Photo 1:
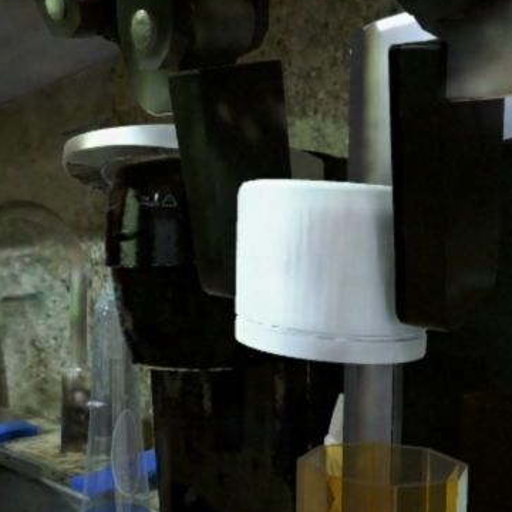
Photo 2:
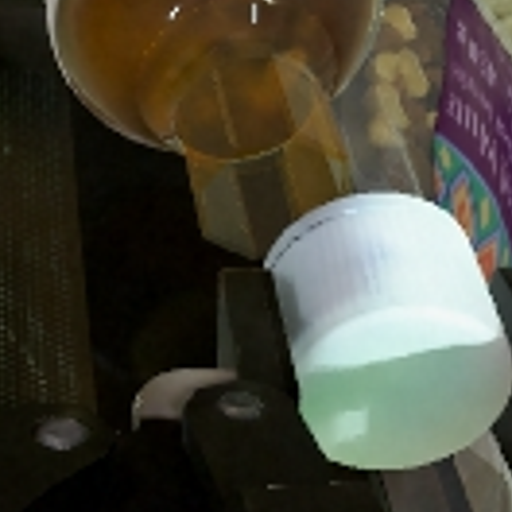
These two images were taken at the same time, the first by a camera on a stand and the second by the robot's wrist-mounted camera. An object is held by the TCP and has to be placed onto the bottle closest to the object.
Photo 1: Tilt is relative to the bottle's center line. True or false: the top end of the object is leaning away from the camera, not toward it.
False

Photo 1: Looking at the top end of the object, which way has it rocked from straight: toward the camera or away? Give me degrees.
Toward the camera, 6°

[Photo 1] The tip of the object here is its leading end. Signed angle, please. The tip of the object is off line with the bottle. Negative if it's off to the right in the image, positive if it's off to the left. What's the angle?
5°

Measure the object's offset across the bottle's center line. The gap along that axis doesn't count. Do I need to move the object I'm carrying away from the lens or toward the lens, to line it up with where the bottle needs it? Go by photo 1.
I need to move it toward the lens.

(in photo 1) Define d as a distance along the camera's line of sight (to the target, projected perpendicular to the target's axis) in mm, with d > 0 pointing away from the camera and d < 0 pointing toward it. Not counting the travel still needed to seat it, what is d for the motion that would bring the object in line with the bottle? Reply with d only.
-5.5

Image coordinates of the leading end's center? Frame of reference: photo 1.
[329, 343]

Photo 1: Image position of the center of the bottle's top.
[381, 461]

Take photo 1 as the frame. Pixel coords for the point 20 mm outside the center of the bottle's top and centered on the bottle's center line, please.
[383, 332]

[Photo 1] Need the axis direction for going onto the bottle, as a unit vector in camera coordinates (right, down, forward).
[-0.01, 1.00, 0.05]

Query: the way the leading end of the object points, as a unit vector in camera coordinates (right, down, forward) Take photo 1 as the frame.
[-0.07, 0.98, 0.17]

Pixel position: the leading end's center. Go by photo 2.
[365, 276]

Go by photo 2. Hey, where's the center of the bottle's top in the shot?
[274, 198]

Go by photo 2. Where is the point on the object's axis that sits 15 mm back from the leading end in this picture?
[379, 349]

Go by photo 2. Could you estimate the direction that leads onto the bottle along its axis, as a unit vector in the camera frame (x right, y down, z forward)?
[-0.09, -0.67, 0.74]

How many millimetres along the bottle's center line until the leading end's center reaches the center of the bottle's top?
17.7 mm

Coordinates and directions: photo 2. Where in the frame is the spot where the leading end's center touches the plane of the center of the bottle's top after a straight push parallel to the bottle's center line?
[337, 198]

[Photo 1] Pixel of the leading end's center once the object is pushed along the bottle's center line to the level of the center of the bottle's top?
[327, 449]

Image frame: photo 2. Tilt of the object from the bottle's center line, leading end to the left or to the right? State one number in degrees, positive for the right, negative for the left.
6

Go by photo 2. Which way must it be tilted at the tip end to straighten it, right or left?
left
